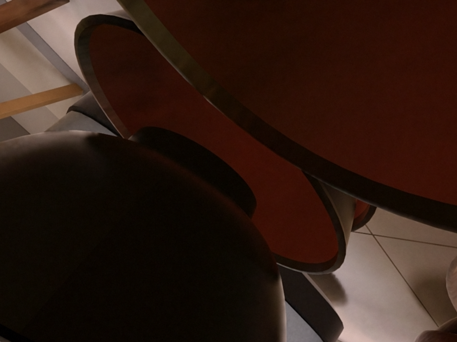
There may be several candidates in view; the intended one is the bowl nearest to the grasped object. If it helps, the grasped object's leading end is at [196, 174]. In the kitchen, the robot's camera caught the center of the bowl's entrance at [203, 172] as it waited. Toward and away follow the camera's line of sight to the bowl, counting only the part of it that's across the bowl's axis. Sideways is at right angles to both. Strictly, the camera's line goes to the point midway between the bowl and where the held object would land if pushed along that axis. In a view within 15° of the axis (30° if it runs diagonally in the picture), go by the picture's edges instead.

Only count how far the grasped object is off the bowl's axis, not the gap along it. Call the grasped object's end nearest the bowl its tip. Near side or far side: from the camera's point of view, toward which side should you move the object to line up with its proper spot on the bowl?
Far side
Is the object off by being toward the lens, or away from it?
Toward the lens, 6.1 mm.
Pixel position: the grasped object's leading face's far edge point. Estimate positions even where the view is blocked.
[182, 190]
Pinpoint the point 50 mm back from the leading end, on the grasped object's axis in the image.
[112, 300]
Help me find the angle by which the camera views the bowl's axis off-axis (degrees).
72 deg
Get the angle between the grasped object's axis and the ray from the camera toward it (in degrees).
69 deg
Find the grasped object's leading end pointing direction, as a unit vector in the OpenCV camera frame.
[0.45, -0.81, 0.38]
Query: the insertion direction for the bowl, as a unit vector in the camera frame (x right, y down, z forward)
[0.60, -0.72, 0.35]
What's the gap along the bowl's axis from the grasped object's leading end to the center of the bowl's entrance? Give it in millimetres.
4.4 mm
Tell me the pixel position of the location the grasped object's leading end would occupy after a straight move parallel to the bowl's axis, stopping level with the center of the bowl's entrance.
[204, 166]
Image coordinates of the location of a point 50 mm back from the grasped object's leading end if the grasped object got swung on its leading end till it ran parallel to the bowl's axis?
[90, 284]
